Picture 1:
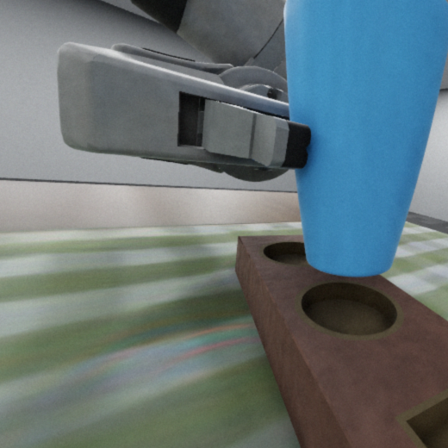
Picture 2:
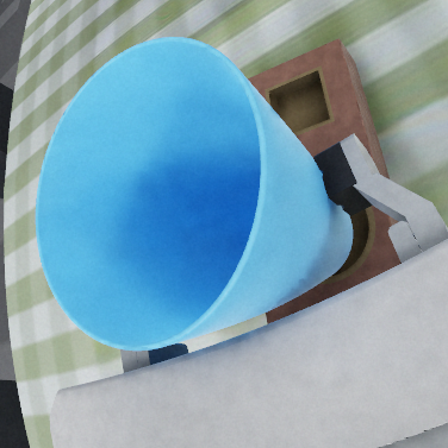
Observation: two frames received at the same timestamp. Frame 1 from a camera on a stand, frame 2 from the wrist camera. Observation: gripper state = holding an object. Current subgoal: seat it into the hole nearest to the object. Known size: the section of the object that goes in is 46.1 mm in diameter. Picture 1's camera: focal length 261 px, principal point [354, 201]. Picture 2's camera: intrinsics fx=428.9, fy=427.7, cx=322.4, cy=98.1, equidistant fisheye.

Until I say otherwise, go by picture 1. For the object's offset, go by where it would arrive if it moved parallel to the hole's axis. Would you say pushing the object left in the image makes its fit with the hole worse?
Yes
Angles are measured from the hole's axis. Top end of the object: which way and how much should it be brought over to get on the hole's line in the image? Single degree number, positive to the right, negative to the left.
4°
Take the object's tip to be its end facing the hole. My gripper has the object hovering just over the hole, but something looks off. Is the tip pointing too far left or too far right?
Too far right.
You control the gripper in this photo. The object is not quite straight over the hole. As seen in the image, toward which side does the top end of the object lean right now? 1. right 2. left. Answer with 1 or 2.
2
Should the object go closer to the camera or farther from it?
Closer
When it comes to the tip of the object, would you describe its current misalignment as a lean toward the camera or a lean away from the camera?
Toward
